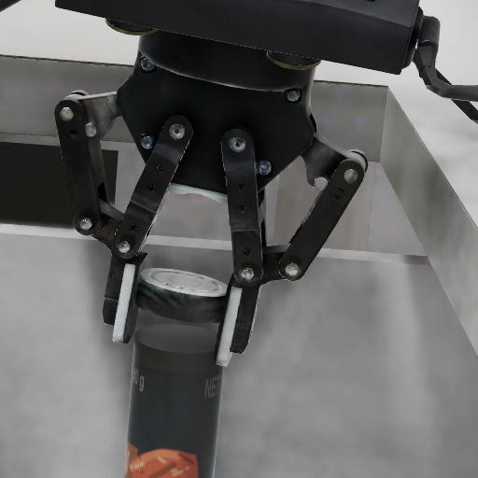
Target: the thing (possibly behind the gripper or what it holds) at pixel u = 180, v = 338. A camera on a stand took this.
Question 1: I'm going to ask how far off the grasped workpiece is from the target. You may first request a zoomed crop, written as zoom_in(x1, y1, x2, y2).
zoom_in(100, 200, 300, 400)
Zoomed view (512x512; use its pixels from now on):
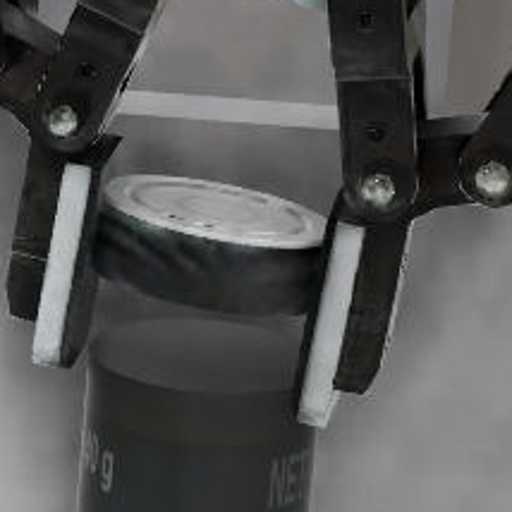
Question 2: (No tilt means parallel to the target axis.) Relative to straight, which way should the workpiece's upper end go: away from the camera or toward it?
Its upper end should go toward the camera.
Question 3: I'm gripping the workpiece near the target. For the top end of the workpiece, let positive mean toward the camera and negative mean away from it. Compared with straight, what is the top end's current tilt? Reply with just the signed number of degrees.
-4
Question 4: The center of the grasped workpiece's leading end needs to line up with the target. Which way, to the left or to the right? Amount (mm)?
Right, 1.5 mm
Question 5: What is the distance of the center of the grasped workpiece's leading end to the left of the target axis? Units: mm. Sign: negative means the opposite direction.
1.5
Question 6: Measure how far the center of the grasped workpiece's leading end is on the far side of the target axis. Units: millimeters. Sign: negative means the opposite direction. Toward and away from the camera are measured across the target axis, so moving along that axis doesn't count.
-1.1
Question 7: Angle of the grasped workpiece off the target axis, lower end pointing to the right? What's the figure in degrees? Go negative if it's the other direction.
-6
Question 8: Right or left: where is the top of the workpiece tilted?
right
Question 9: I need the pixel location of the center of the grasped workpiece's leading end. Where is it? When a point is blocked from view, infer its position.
[204, 281]
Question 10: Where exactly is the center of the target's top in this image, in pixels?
[206, 355]
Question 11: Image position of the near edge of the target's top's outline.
[203, 392]
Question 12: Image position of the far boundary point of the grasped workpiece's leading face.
[205, 254]
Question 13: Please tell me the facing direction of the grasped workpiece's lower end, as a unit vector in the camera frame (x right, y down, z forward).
[-0.19, 0.96, 0.19]
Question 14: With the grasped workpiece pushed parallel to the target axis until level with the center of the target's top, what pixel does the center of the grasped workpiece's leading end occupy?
[198, 356]
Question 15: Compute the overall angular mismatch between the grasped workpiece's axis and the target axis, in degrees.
7°
